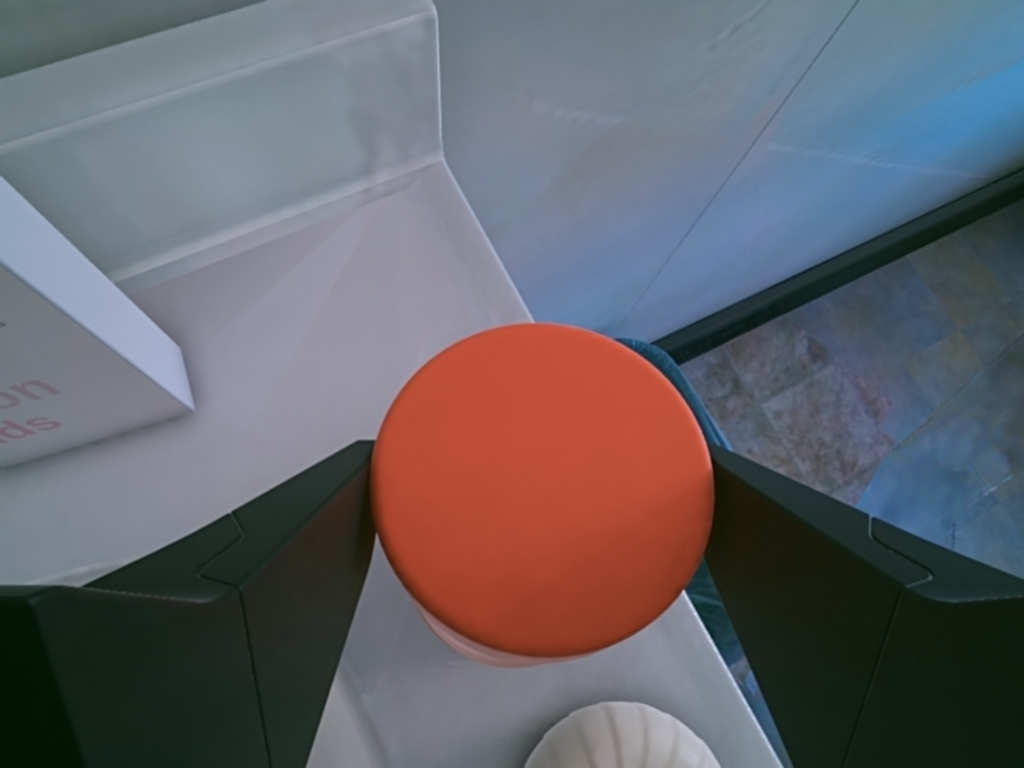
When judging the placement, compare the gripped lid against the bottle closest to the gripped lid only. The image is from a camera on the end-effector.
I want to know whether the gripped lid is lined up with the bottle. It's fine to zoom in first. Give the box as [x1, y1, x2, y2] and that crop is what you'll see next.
[210, 140, 800, 730]
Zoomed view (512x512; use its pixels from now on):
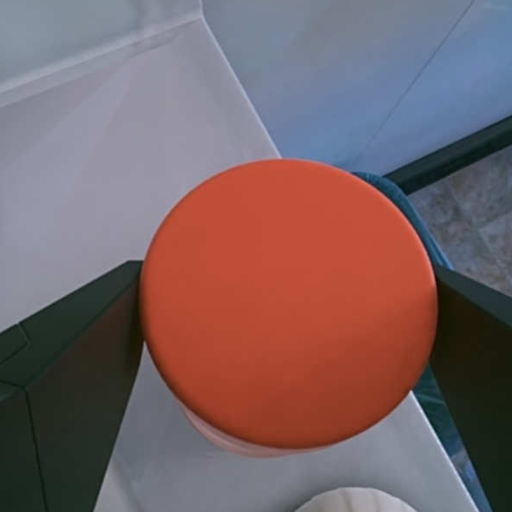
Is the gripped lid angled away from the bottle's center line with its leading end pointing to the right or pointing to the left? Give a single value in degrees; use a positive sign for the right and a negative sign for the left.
4
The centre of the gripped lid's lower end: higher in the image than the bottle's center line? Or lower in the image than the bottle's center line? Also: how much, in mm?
10 mm higher
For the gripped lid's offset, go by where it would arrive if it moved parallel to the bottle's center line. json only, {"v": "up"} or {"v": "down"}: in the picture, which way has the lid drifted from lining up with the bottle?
{"v": "up"}
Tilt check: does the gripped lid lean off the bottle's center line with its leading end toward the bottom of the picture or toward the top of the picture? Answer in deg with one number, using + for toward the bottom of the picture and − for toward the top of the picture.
10
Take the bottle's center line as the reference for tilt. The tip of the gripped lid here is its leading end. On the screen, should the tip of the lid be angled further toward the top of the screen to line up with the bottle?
Yes
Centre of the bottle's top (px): (264, 358)
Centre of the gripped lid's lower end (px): (282, 310)
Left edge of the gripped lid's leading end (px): (150, 311)
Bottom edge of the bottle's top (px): (265, 459)
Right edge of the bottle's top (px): (354, 358)
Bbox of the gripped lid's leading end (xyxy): [149, 194, 413, 454]
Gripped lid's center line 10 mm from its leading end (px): (286, 296)
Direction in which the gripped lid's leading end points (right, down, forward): [-0.04, 0.44, 0.90]
